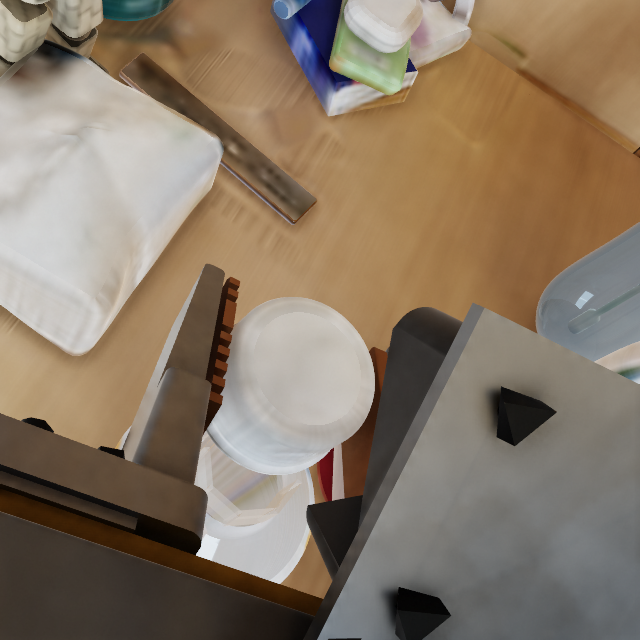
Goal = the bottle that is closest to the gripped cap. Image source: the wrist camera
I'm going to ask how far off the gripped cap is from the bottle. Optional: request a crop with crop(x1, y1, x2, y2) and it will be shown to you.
crop(70, 310, 360, 600)
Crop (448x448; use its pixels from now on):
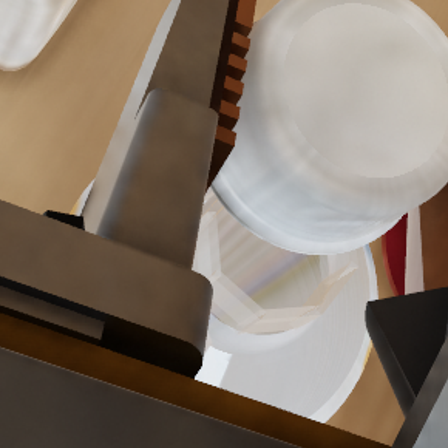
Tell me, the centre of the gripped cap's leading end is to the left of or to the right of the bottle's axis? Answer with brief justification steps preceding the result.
Leading end at [309, 132], bottle at [283, 240]
Gap along the axis ≈ 36.6 mm
Pushed straight on, it lands at [233, 208]
Its miss has a component of 51.7 px to the left
Scale that way ≈ 6.47 px/mm
Offset = 51.7 / 6.47 = 8.0 mm
Answer: left
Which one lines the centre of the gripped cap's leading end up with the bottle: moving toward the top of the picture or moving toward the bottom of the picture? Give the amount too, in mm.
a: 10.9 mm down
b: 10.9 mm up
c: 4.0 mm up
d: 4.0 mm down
d
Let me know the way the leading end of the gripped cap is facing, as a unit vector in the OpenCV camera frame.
[-0.45, 0.38, 0.81]
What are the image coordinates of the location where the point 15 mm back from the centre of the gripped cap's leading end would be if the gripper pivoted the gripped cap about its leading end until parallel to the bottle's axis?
[351, 91]
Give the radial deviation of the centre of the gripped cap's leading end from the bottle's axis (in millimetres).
9.0 mm
